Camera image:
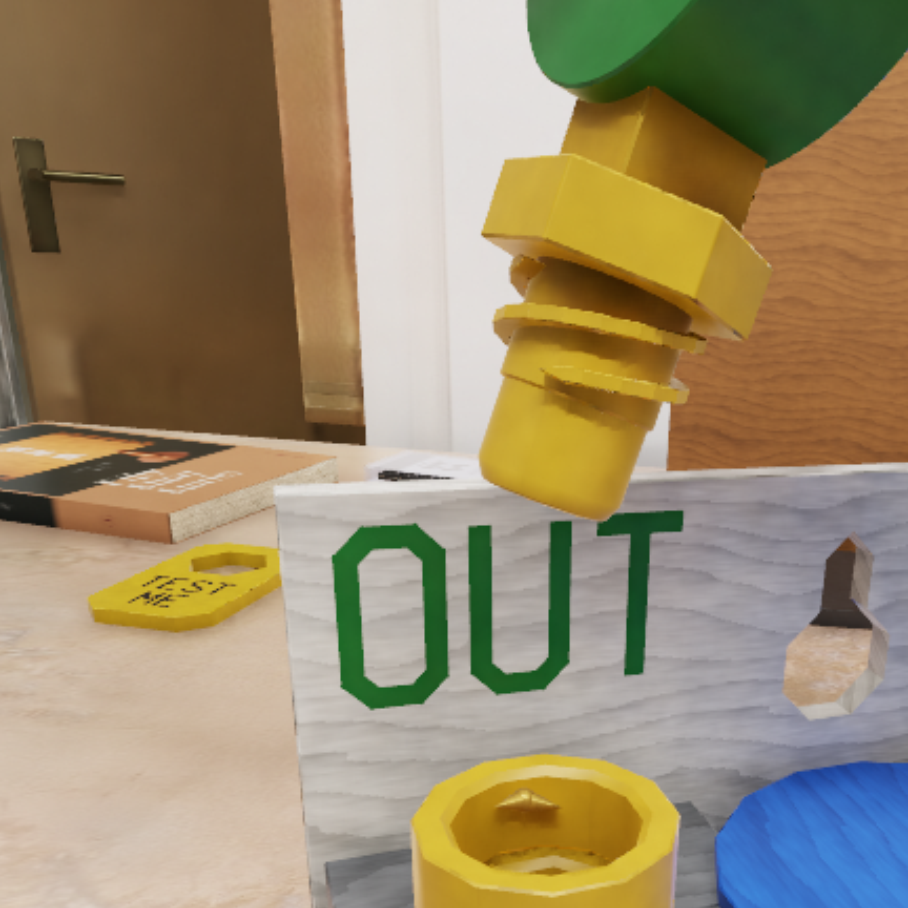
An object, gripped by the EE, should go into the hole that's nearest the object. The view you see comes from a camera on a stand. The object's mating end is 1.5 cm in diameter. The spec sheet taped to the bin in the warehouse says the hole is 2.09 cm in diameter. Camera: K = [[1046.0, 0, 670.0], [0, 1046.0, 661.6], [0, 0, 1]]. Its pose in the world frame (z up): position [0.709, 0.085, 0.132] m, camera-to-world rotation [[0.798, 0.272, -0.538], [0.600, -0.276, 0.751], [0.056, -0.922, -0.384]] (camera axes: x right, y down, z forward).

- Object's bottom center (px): (543, 500)
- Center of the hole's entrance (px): (547, 815)
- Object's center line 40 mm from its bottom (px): (682, 97)
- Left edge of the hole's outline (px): (447, 816)
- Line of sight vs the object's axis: 86°
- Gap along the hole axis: 35.4 mm
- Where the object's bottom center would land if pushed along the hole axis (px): (540, 805)
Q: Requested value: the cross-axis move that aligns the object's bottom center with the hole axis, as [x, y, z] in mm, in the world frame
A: [2.1, -1.0, 0.0]
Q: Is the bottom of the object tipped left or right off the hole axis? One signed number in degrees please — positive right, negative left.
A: -18
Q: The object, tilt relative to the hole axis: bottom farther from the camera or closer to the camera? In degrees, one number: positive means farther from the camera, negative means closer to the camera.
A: -10
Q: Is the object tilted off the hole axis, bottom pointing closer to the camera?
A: Yes
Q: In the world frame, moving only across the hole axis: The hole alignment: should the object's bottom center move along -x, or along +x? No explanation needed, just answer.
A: +x
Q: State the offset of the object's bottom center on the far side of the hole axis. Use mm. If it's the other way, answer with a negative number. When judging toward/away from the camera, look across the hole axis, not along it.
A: 2.1
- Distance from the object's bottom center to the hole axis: 2.3 mm
